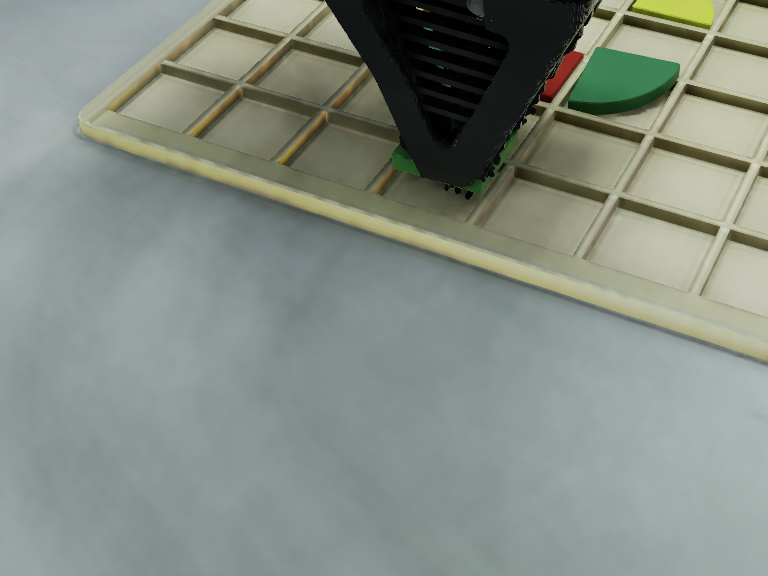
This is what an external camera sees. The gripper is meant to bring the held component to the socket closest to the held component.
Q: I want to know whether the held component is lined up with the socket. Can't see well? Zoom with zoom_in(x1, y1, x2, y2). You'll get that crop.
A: zoom_in(300, 60, 580, 340)
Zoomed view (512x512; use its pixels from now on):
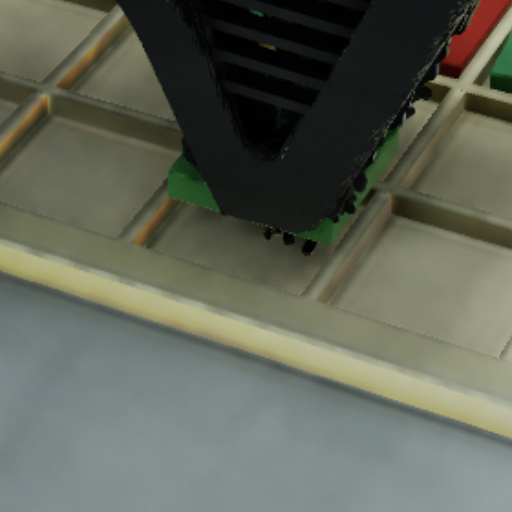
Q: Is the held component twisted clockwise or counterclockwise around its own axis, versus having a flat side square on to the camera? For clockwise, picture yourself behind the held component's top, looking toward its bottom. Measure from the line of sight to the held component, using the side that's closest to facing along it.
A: clockwise
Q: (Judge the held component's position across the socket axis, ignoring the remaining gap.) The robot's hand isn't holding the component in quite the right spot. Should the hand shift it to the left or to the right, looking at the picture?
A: It should shift it to the left.
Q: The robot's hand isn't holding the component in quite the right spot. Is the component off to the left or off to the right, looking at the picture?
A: It's off to the right.
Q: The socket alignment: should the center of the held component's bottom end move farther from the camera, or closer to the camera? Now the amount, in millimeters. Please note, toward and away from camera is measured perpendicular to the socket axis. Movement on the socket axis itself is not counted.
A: closer, 4 mm
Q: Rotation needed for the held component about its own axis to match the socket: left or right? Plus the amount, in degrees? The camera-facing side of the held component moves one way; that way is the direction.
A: left, 1 degree
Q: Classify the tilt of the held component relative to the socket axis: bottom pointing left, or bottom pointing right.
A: left
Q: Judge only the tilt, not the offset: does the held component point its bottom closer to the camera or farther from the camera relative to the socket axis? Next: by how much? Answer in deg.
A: 0 degrees
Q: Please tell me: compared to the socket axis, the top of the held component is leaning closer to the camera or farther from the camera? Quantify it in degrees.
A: 0 degrees
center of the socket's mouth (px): (255, 216)
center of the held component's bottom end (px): (284, 172)
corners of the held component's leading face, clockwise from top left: (241, 104), (399, 149), (330, 247), (166, 197)
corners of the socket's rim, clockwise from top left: (213, 142), (379, 190), (300, 296), (128, 243)
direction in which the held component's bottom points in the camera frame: [0.00, 0.73, 0.68]
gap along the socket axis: 5 mm
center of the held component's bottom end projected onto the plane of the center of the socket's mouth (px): (283, 199)
